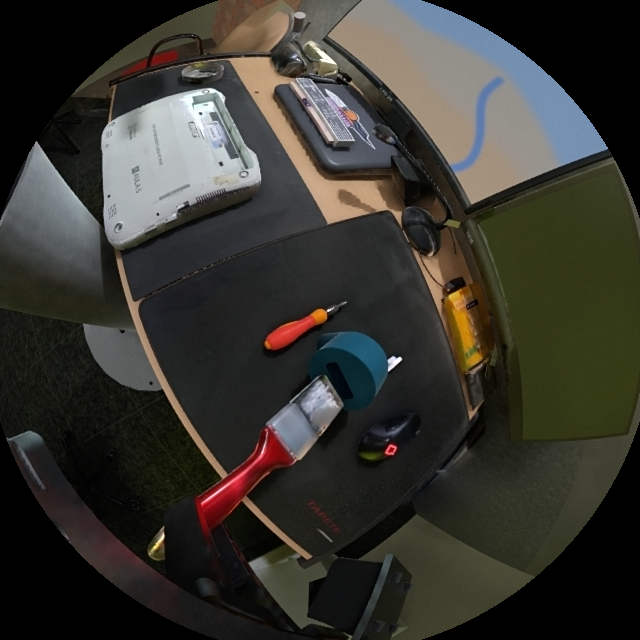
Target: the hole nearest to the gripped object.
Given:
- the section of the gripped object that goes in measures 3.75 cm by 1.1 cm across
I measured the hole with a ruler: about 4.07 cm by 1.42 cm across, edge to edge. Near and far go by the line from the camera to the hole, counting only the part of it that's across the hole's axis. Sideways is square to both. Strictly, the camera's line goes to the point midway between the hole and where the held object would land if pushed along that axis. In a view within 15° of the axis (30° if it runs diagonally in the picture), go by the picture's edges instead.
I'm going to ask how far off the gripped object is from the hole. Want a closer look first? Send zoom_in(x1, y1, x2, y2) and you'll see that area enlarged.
zoom_in(210, 340, 400, 530)
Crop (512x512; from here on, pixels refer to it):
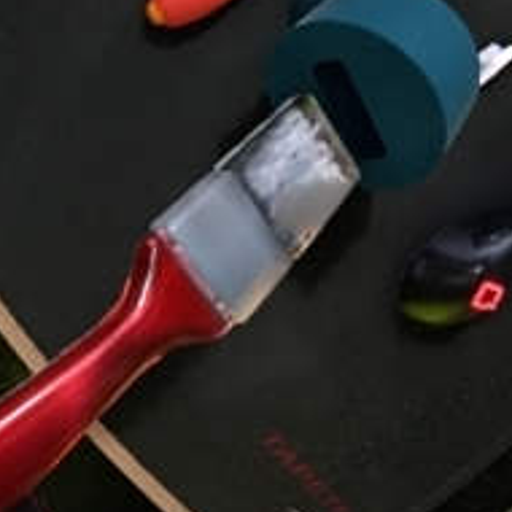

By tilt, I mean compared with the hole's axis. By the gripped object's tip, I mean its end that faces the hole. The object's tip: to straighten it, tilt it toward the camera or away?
Toward, by 1.6°.

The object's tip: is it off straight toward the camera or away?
Away, by 1.6°.

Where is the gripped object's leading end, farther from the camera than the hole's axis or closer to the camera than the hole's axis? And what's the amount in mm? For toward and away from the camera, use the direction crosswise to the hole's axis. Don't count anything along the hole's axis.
9.7 mm farther

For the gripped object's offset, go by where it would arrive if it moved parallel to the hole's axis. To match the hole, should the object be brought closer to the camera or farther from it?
Closer

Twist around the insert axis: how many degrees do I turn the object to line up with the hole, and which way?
5.7°, clockwise

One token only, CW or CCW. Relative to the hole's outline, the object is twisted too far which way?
CCW

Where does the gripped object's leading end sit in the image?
[329, 135]

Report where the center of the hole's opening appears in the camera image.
[350, 112]

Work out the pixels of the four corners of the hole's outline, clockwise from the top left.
[309, 64], [341, 57], [390, 157], [358, 160]

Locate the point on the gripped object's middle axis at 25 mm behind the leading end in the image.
[291, 177]

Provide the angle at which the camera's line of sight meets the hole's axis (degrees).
45.6

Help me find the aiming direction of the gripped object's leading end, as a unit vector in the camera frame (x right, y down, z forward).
[0.52, -0.32, 0.79]

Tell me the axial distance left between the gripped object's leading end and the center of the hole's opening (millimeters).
5.9

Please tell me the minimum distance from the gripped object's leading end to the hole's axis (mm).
9.7
